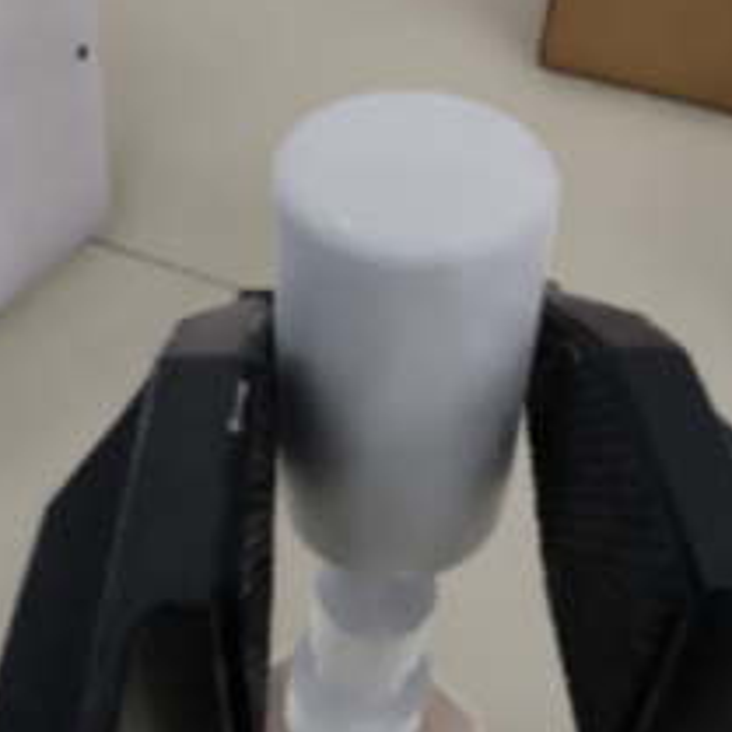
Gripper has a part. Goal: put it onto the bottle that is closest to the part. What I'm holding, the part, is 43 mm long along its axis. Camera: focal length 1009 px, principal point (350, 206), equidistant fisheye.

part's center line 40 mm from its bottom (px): (415, 180)
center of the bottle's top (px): (377, 584)
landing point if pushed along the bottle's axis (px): (377, 569)
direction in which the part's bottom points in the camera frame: [-0.02, 0.80, 0.59]
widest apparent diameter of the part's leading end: 225 px
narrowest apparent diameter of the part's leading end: 176 px
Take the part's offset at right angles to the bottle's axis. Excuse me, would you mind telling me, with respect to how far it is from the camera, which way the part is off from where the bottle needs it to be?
Too far from the camera
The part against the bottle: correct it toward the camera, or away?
toward the camera
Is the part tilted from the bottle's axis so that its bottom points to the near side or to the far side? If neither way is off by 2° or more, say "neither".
neither
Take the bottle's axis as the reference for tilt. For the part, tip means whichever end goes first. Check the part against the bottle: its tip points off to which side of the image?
Right
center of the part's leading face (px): (393, 488)
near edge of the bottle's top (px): (367, 636)
